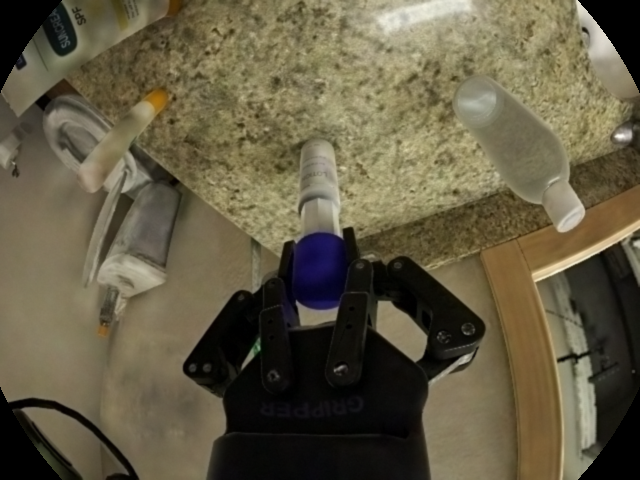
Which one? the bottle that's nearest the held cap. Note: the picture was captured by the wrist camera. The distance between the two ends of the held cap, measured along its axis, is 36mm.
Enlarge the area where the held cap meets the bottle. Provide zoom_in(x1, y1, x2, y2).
zoom_in(220, 180, 400, 360)
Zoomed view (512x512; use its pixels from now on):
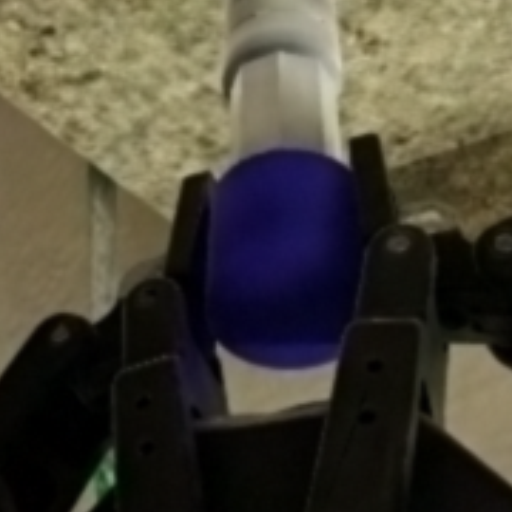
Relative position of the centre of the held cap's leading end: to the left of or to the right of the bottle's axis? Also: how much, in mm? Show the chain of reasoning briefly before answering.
Leading end at (288,207), bottle at (284,180)
Gap along the axis ≈ 17.5 mm
Pushed straight on, it lands at (286,146)
Its miss has a component of 2.3 px right
Scale that way ≈ 3.91 px/mm
Offset = 2.3 / 3.91 = 0.6 mm
=> 0.6 mm right
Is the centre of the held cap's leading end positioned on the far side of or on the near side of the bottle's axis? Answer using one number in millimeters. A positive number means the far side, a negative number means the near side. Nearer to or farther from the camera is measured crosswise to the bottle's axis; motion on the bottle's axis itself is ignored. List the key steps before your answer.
Leading end at (288,207), bottle at (284,180)
Gap along the axis ≈ 17.5 mm
Pushed straight on, it lands at (286,146)
Its miss has a component of 33.3 px to the near side
Scale that way ≈ 2.23 px/mm
Offset = 33.3 / 2.23 = 14.9 mm
=> -14.9
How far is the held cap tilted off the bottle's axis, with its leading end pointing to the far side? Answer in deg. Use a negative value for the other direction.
13
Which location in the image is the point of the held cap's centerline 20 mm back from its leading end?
(290,274)
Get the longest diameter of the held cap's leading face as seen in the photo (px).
154
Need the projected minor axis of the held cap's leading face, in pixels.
108
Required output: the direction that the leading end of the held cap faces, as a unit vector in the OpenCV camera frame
[-0.02, -0.68, 0.73]
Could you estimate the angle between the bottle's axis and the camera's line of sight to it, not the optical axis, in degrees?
57
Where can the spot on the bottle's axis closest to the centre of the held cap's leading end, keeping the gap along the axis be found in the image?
(287,238)
